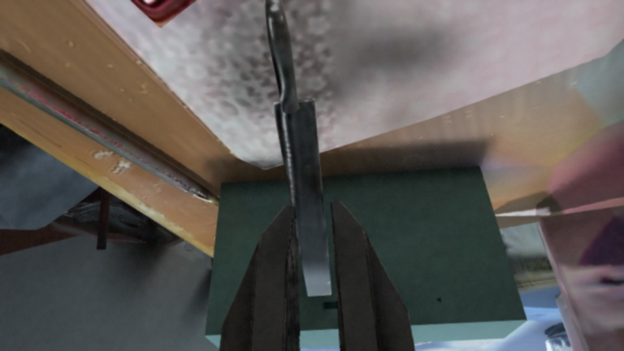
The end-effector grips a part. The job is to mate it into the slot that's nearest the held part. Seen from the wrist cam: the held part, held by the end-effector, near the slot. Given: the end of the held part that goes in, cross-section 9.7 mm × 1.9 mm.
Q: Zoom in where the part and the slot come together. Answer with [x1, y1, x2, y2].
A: [270, 250, 370, 350]
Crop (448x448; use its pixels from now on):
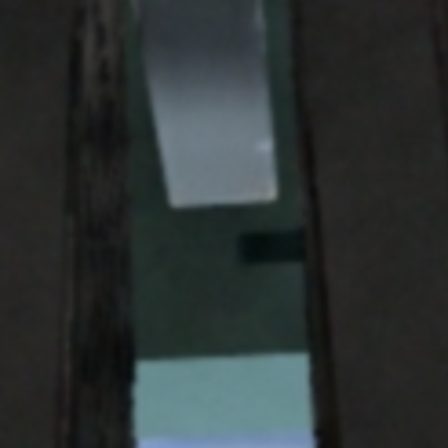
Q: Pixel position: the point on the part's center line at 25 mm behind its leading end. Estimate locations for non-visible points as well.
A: (203, 50)
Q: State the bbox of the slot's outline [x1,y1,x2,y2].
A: [235, 227, 350, 264]
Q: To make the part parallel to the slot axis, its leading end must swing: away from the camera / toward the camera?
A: Away
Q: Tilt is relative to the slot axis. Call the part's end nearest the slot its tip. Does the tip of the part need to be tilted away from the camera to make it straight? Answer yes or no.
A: yes
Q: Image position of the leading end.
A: (224, 195)
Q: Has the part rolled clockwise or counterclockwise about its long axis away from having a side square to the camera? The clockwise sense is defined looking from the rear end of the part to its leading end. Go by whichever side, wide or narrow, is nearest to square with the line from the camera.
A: Clockwise
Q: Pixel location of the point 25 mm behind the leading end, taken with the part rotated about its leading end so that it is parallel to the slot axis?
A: (205, 93)
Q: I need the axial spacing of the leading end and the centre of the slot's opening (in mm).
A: 10.8 mm
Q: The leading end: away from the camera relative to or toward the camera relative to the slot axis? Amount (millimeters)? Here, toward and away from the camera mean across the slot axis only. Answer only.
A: Away, 2.0 mm
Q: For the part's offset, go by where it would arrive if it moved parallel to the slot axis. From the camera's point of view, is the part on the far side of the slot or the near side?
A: The far side
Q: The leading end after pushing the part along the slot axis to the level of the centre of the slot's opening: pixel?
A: (230, 232)
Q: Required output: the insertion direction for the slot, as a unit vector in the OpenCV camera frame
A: [0.07, 0.55, 0.83]
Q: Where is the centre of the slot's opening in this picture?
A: (293, 246)
